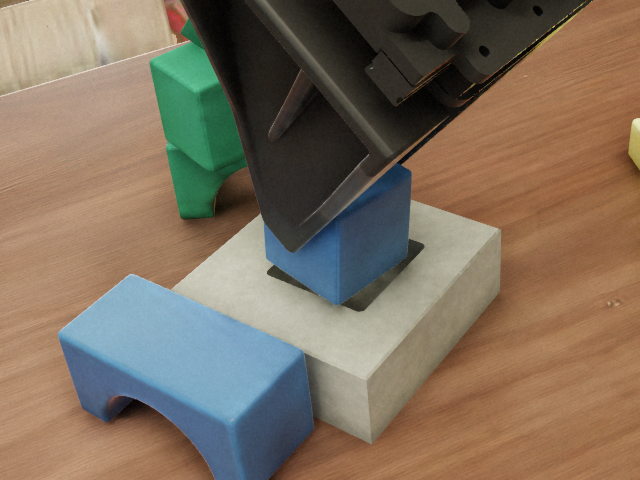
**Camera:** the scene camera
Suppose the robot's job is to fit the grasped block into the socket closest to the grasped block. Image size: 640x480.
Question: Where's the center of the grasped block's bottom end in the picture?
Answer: (336,258)

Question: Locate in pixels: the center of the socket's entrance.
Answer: (346,259)

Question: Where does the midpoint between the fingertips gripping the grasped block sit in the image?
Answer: (312,207)

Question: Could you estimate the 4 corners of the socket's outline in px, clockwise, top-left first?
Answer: (264,273), (332,211), (427,245), (361,313)

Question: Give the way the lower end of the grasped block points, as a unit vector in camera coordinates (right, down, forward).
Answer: [0.01, 0.77, 0.64]

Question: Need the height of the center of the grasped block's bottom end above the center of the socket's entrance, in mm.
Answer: 3.0 mm

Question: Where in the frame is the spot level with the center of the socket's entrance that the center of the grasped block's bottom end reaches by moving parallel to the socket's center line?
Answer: (337,266)

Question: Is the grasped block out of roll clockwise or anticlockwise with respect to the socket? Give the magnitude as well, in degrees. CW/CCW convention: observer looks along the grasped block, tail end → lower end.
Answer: Clockwise, 9°

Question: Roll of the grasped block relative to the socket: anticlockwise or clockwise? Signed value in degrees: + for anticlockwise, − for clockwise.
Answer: -9

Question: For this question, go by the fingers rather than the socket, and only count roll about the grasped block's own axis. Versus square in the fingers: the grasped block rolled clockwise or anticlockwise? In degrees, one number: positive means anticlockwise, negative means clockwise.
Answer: -6

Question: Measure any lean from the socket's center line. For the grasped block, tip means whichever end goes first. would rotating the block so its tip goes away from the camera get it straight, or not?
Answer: no

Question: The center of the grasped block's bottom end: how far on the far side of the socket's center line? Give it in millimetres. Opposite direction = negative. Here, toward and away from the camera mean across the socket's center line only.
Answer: -2.9

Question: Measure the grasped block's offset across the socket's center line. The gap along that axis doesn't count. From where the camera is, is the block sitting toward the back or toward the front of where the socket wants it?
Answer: front

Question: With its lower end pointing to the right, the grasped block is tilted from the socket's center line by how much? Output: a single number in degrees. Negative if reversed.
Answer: -5

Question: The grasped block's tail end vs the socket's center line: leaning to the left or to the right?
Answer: Right

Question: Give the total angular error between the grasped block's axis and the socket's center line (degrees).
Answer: 5°
